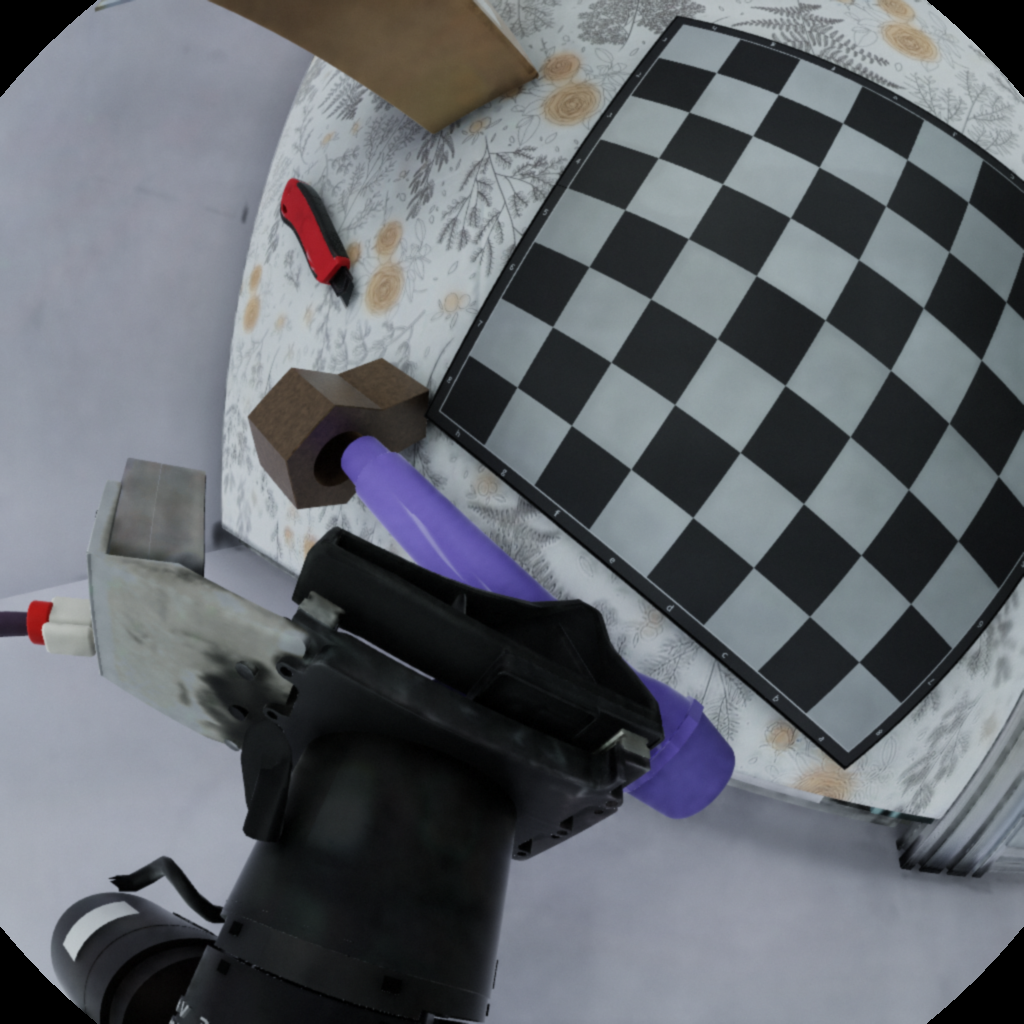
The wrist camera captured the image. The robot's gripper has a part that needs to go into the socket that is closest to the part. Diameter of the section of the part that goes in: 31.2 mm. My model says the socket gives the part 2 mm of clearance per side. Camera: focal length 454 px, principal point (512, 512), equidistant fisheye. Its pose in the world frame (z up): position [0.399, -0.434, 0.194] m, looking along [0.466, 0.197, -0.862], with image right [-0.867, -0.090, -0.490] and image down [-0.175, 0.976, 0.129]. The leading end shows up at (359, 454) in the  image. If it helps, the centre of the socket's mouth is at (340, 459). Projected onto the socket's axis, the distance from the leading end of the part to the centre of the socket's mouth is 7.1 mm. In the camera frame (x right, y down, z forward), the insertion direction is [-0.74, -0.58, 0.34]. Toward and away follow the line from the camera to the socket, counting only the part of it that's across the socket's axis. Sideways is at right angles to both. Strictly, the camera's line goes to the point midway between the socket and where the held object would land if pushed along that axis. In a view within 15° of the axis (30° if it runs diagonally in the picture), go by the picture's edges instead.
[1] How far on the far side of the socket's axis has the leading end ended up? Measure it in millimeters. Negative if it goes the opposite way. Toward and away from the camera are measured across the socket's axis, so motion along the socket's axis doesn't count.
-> 0.3

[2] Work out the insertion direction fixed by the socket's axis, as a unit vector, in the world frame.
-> [0.90, -0.43, 0.00]
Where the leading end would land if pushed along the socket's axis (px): (352, 447)
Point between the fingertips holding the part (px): (544, 627)

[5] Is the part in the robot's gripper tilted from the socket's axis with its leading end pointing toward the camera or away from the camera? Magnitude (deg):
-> 0.2 degrees away

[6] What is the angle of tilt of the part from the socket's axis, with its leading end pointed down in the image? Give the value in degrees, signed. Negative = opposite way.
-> -3.8

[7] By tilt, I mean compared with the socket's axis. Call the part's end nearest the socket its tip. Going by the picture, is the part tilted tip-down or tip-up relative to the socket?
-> tip-up
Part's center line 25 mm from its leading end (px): (385, 481)

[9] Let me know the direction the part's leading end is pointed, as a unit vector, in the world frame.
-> [0.88, -0.48, -0.04]

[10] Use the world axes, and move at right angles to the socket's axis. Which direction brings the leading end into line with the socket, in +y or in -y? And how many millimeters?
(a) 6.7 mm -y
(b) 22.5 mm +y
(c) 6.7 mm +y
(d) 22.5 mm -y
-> c
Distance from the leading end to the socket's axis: 9.0 mm
